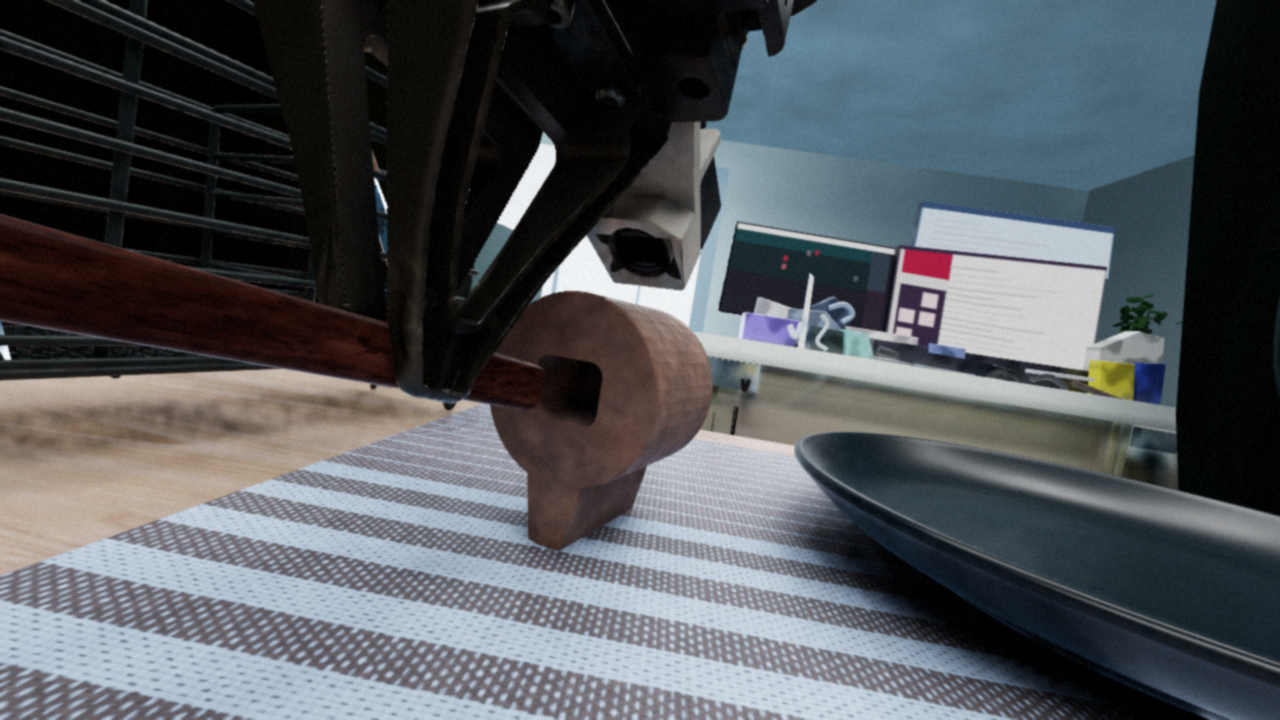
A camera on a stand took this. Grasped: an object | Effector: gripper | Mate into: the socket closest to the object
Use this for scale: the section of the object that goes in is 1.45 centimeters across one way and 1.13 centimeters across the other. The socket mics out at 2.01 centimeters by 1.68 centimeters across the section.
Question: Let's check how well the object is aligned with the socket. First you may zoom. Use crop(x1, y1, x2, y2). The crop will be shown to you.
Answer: crop(340, 140, 760, 560)
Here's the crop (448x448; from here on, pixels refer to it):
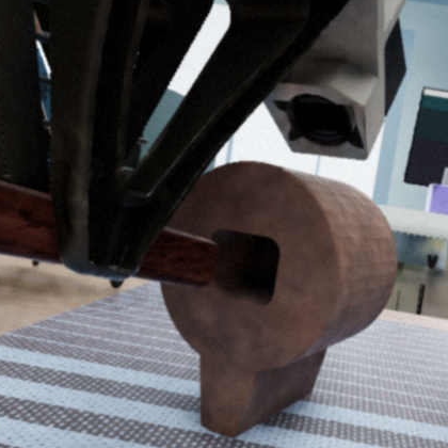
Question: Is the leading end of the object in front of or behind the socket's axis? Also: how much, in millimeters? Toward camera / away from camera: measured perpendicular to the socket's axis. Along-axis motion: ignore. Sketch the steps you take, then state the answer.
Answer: Leading end at (194, 261), socket at (241, 266)
Gap along the axis ≈ 10.5 mm
Pushed straight in, it lands at (220, 260)
Its miss has a component of 19.8 px away from the viewer
Scale that way ≈ 3.41 px/mm
Offset = 19.8 / 3.41 = 5.8 mm
Final answer: 5.8 mm behind
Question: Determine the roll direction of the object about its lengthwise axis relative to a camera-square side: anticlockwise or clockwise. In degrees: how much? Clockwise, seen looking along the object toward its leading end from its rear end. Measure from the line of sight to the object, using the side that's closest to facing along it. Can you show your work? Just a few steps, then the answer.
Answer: Across its leading end, its midline runs from (189, 283) to (199, 240)
Square to the camera, that would run from (189, 283) to (199, 240)
So it's rolled about 0°
Final answer: 0 deg
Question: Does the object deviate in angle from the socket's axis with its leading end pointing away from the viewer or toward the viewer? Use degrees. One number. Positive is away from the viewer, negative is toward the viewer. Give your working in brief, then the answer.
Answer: Leading end at (194, 261)
30 mm back along its center line: (98, 240)
If it were straight, that would be at (92, 267)
The difference has a component of 5.5 px toward the viewer
At about 4.06 px/mm, that's 5.5 / 4.06 = 1.4 mm
Its rear end leans asin(1.4 / 30) = 3° that way, so its leading end points away from the viewer
Final answer: 3
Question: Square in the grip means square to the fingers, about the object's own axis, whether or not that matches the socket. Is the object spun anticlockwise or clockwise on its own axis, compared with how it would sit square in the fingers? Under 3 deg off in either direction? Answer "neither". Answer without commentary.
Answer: neither
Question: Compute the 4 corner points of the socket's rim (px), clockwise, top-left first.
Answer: (212, 226), (281, 240), (271, 309), (202, 291)
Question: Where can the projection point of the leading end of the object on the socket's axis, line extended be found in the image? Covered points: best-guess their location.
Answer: (215, 268)
